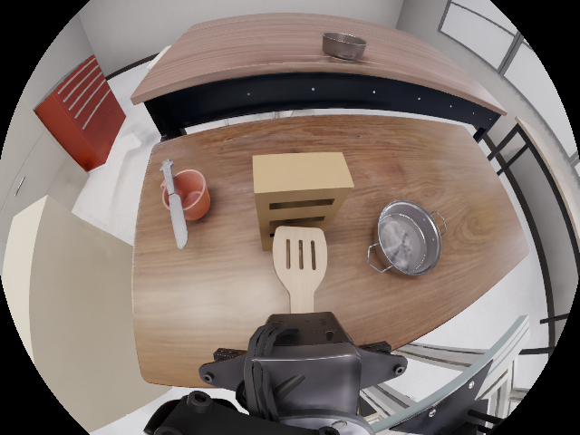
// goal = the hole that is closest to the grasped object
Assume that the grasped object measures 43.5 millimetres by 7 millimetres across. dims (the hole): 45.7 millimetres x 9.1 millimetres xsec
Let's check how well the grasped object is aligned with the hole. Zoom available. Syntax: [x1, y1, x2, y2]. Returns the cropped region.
[210, 180, 370, 340]
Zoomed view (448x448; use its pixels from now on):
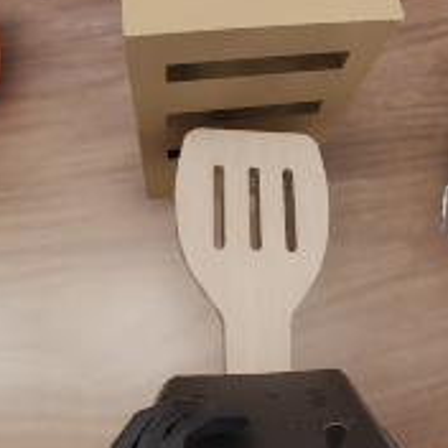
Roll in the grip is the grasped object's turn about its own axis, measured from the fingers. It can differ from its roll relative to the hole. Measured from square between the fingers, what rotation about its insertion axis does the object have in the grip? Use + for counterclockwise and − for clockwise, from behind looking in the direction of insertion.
-10°
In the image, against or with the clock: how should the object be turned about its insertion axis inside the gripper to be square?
against the clock
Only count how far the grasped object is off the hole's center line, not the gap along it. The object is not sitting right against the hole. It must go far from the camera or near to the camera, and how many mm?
Near to the camera, by 6.9 mm.
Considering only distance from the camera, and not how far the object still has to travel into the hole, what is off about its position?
It is too far from the camera
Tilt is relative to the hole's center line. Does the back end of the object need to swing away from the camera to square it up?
Yes
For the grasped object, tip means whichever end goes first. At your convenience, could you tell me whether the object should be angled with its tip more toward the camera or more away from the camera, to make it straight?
Toward
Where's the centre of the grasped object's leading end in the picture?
(249, 134)
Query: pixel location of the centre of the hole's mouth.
(245, 113)
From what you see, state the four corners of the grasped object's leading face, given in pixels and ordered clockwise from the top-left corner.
(189, 127), (310, 132), (304, 141), (187, 136)
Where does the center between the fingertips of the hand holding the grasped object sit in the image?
(257, 436)
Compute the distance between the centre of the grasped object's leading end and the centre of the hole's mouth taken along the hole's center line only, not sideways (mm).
4.0 mm
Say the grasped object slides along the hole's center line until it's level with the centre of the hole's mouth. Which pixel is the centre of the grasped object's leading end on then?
(247, 122)
